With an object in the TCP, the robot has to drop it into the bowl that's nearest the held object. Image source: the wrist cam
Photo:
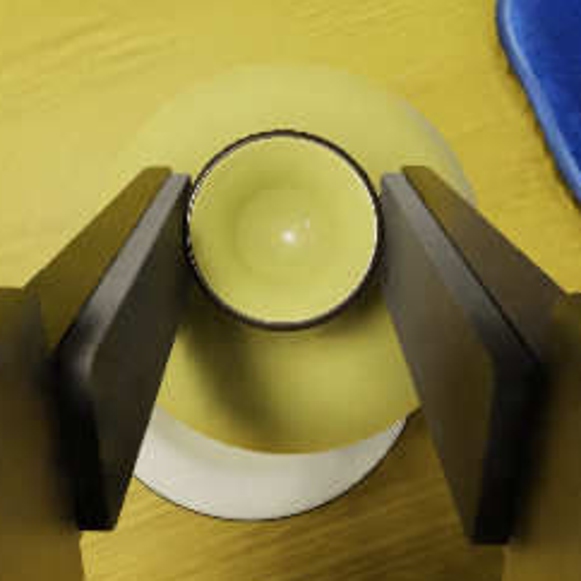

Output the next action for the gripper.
Swing the object's tail end 3.0 degrees toward the top of the picture, pivoting on its leading end. Move the object 10 mm left and 15 mm toward the bottom of the picture. Then guide it straight in.
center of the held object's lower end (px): (283, 245)
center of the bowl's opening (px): (247, 324)
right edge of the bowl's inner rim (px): (420, 324)
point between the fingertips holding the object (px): (284, 223)
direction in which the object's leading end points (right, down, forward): [0.06, 0.18, 0.98]
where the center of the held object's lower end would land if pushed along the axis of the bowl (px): (286, 264)
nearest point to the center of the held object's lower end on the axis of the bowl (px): (230, 325)
